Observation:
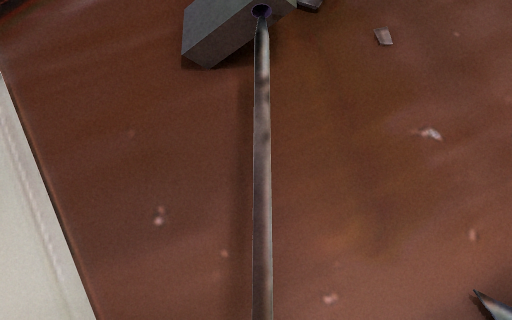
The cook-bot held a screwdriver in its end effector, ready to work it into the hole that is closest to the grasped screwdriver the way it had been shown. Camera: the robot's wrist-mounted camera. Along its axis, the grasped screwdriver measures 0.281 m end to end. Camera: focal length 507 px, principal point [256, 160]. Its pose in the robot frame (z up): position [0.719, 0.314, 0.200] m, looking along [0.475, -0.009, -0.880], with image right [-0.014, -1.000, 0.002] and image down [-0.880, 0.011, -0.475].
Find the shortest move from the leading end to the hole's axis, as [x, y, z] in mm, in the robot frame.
[0.0, 0.1, 0.4]
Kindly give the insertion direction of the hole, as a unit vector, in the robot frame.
[1.00, 0.00, 0.00]
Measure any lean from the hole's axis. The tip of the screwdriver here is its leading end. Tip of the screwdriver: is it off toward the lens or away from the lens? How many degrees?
Away from the lens, 5°
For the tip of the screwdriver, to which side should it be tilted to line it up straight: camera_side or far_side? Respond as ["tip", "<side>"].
["tip", "camera_side"]
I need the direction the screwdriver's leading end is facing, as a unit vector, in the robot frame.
[1.00, 0.00, -0.09]
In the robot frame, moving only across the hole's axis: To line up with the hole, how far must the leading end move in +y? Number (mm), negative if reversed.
0.1
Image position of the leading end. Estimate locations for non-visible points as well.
[261, 18]
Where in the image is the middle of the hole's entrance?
[261, 11]
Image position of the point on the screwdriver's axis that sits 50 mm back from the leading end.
[265, 110]
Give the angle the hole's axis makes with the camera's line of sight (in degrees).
45°
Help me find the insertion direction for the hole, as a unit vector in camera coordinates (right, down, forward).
[-0.02, -0.88, 0.47]
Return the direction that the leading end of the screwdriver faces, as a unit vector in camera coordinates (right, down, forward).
[-0.02, -0.84, 0.55]
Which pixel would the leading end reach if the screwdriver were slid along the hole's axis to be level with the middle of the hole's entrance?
[261, 11]
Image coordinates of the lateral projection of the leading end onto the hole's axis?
[261, 17]
